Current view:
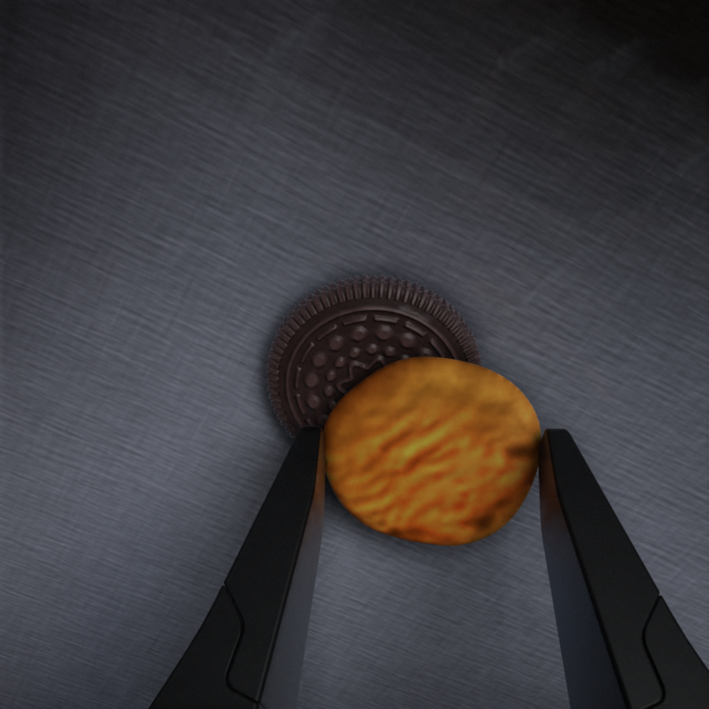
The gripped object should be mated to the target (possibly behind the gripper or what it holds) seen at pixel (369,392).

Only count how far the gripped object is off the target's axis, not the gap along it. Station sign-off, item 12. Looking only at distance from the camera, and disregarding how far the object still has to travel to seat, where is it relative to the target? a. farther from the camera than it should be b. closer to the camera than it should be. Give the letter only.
a

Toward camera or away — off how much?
12.7 mm away from the camera.

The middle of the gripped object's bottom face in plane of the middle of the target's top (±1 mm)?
yes

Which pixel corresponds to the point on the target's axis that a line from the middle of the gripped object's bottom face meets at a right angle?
(369, 395)

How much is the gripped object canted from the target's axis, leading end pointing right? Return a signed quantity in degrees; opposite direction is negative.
1.1

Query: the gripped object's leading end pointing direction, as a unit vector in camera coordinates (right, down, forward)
[0.06, -0.44, 0.90]

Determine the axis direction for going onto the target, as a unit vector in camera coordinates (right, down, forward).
[0.04, -0.44, 0.90]

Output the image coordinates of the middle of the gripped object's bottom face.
(431, 448)

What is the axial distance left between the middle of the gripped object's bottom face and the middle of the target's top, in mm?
1.0 mm

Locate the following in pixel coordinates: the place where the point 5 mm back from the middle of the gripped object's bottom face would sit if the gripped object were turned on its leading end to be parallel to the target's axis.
(432, 462)

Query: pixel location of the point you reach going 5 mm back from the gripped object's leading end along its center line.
(431, 461)

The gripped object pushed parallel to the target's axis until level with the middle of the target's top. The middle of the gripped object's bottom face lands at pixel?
(431, 445)
